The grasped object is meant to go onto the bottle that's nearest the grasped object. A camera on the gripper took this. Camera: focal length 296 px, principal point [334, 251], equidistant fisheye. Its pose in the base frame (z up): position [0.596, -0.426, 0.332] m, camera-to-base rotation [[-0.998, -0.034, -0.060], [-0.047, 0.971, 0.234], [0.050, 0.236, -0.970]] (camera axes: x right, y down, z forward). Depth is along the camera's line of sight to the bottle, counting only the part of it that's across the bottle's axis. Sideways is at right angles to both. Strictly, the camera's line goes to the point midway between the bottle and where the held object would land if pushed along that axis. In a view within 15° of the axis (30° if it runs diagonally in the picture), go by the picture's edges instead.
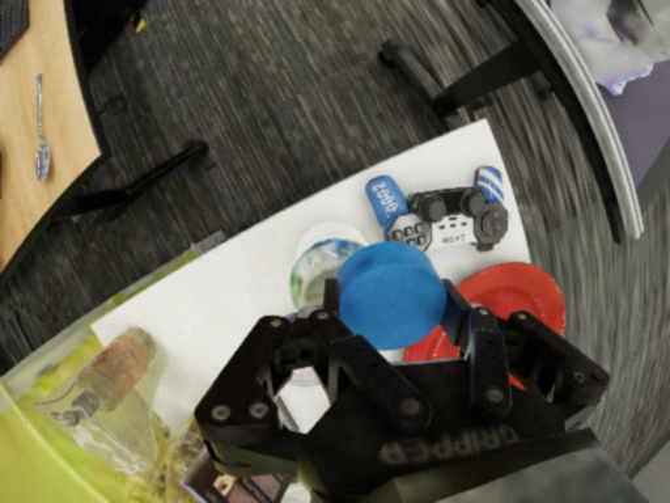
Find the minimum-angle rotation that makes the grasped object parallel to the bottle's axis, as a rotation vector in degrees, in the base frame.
[16, -1, 0]
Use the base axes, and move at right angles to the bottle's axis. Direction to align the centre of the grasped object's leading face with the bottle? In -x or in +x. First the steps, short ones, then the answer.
Move right ≈ -28.9 mm, along [-0.92, -0.39, 0.00]
Move away from the camera ≈ 7.4 mm, along [-0.39, 0.92, 0.00]
x: -28.9 × -0.92 + 7.4 × -0.39 = 23.7 mm
Answer: +x
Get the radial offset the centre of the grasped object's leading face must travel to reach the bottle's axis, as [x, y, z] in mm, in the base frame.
[23.8, 17.9, 0.0]
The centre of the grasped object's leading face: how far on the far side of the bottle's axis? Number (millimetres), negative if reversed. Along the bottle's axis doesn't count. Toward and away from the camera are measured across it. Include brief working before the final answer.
Leading end at [385, 287], bottle at [341, 305]
Gap along the axis ≈ 14.6 mm
Pushed straight on, it lands at [381, 279]
Its miss has a component of 10.9 px toward the camera
Scale that way ≈ 1.48 px/mm
Offset = 10.9 / 1.48 = 7.4 mm
Answer: -7.4
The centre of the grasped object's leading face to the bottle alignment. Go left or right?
left
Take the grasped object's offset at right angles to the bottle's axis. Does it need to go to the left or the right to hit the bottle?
left
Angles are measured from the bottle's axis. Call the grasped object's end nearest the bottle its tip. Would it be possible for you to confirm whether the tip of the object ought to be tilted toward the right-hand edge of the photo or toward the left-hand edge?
It ought to be tilted toward the left-hand edge.
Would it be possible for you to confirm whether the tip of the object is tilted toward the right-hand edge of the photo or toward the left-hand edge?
It is tilted toward the right-hand edge.
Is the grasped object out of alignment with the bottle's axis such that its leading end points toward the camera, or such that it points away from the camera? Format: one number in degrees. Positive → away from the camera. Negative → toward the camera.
-15
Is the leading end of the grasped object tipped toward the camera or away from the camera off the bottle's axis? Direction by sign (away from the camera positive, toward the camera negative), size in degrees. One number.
-15
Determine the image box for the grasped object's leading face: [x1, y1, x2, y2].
[334, 241, 435, 325]
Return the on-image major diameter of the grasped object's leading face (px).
103
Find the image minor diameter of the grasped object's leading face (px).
82
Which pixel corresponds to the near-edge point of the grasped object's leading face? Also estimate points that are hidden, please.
[371, 244]
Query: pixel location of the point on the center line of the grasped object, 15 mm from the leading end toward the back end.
[390, 304]
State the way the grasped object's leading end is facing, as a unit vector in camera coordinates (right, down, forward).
[-0.02, -0.49, 0.87]
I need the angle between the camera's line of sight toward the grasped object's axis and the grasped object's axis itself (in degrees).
38
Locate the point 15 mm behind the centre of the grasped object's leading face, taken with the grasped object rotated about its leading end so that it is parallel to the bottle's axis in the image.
[391, 297]
